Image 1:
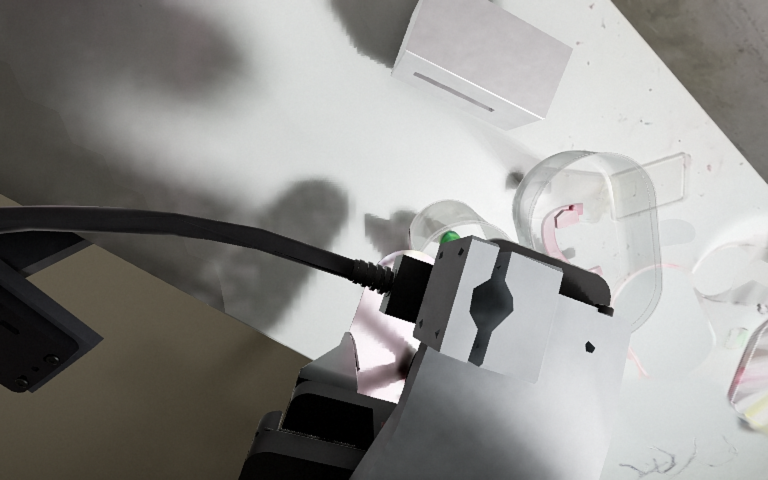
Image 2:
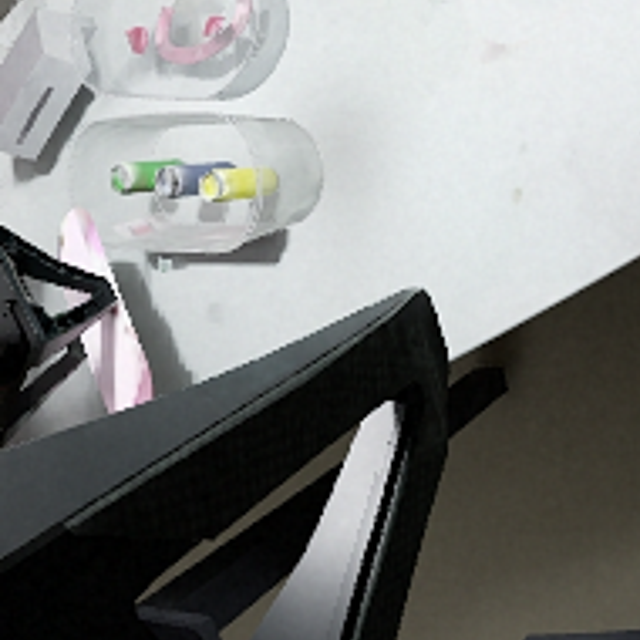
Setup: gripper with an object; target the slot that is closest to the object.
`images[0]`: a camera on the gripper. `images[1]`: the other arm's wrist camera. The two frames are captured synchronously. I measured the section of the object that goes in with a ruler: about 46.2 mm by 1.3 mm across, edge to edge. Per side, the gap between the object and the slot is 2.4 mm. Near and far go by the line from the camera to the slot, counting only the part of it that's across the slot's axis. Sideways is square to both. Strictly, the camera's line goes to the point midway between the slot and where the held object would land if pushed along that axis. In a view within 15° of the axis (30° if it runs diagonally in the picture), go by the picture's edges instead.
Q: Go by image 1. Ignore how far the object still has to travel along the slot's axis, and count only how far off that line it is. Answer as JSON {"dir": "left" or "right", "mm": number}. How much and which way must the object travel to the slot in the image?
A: {"dir": "left", "mm": 14.7}
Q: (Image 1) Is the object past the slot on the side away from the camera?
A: No
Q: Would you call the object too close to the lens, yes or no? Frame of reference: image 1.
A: Yes
